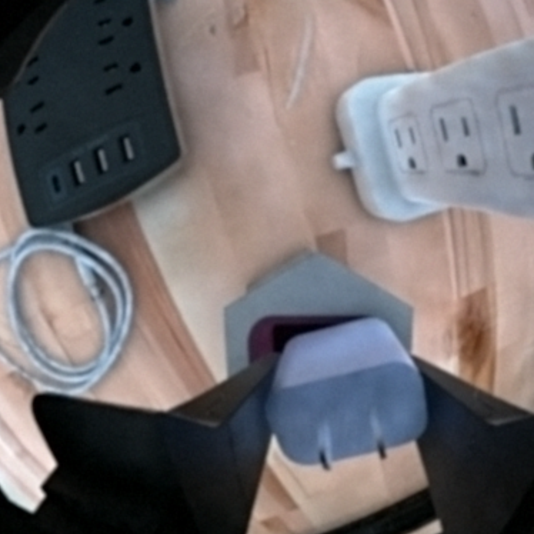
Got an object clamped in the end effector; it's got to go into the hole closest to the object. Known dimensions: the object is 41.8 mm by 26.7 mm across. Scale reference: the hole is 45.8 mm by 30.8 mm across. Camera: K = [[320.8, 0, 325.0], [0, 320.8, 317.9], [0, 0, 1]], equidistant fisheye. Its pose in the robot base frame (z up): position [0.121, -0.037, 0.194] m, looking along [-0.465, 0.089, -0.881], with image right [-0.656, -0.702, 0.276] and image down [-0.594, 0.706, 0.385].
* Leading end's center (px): (341, 359)
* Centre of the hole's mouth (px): (318, 362)
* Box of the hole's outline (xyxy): [260, 323, 376, 399]
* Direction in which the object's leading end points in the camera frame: [0.00, -0.25, 0.97]
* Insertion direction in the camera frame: [0.00, -0.13, 0.99]
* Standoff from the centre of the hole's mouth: 2.1 mm
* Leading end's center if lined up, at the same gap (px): (318, 364)
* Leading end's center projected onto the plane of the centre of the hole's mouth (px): (340, 357)
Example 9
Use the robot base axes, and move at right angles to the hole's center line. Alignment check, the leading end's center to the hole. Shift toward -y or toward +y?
+y
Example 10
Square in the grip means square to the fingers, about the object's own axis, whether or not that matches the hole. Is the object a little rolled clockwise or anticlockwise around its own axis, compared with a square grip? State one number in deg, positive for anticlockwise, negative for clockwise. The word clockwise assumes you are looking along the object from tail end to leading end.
16.3
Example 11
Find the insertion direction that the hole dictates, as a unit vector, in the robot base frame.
[-0.38, 0.00, -0.92]
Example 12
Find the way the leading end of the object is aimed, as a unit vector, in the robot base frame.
[-0.30, -0.09, -0.95]
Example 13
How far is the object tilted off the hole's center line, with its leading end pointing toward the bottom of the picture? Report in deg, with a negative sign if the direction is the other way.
-7.0
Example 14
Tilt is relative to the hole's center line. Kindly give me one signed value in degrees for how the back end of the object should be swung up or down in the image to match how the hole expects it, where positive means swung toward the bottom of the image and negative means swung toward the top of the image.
-7.0°
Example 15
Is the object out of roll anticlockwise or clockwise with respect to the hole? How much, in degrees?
Anticlockwise, 14.8°
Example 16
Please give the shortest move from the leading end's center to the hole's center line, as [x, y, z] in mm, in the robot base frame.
[4.6, 7.6, -1.9]
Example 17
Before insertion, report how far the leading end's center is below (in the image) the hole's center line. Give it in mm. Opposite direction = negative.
-1.9
